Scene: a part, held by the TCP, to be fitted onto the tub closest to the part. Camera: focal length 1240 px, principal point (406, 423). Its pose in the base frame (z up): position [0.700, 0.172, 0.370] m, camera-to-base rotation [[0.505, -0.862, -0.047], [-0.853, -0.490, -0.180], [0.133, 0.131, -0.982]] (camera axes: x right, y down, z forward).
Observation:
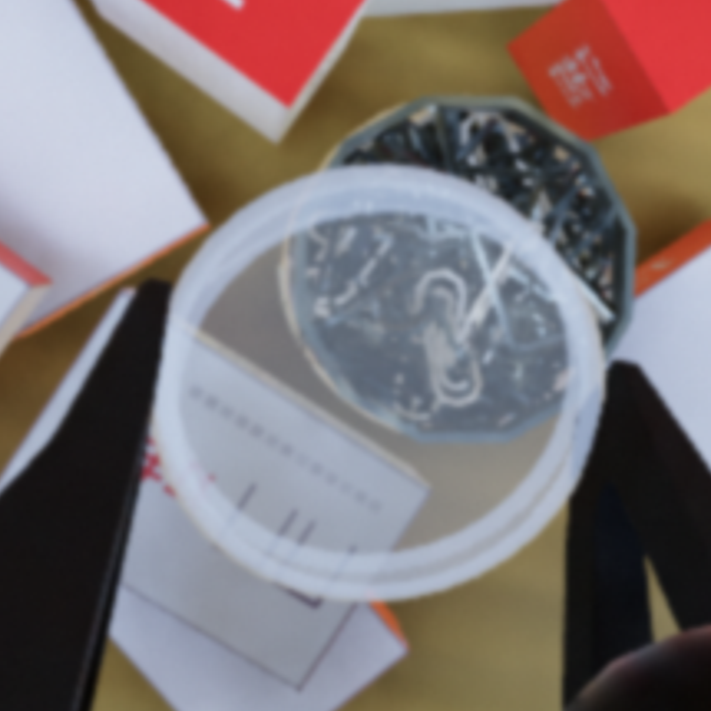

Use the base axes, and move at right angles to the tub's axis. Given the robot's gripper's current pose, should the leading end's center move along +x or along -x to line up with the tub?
+x
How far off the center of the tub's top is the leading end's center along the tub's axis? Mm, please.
Unclear when looking along the axis: probably 11 to 29 mm. A look from the side would help.
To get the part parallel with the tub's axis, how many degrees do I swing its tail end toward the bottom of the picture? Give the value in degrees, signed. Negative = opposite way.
-16
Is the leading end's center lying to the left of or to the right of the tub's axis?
left
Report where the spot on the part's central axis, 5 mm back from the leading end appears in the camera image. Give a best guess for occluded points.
(380, 397)
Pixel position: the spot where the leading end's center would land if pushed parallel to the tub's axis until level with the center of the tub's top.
(363, 371)
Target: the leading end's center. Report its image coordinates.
(376, 382)
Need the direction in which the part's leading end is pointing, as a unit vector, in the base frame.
[0.24, 0.14, -0.96]
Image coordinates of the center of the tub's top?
(468, 272)
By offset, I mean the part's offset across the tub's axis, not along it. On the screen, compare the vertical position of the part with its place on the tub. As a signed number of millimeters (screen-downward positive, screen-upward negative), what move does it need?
-13.7 mm
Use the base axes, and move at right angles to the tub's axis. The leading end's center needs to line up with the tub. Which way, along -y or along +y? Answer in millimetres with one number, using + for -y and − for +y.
5.6
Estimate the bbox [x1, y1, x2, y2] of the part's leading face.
[154, 165, 589, 571]
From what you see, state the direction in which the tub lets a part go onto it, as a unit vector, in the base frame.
[0.00, 0.00, -1.00]
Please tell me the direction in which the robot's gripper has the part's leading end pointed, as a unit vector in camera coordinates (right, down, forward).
[-0.13, -0.40, 0.91]
